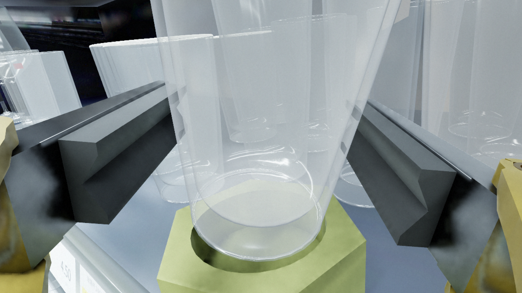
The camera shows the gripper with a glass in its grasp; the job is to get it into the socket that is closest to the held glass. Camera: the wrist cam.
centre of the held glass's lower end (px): (257,209)
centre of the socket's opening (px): (258,222)
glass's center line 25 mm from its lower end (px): (261,167)
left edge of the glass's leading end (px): (191,211)
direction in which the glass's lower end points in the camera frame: [-0.08, 0.84, 0.54]
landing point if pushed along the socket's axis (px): (259,223)
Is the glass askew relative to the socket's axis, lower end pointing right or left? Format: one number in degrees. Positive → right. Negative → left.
-8.9
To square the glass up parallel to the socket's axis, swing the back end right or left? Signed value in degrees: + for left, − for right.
8.9
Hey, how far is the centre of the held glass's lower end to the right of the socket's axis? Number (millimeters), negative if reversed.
0.5
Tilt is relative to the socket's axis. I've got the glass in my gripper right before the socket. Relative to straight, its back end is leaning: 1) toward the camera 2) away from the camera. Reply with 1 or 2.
1
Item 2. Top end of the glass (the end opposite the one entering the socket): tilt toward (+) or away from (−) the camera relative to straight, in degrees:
12.5°
